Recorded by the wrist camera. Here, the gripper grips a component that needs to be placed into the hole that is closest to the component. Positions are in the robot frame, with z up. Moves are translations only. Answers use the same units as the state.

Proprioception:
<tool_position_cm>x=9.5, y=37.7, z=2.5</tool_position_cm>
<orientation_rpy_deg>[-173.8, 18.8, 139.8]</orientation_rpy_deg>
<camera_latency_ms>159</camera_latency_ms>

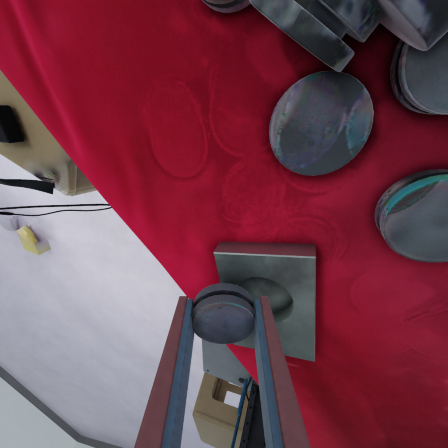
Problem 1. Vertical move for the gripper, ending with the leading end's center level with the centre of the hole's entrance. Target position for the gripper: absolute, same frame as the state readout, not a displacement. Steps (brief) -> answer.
Now at x=9.5, y=37.7, z=2.5
Move by x=0.0, y=0.0, z=-0.9
x: 9.5 + 0.0 = 9.5
y: 37.7 + 0.0 = 37.7
z: 2.5 - 0.9 = 1.6
Answer: x=9.5, y=37.7, z=1.6
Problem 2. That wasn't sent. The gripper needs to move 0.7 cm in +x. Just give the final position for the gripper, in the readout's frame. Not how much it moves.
x=10.2, y=37.7, z=2.5
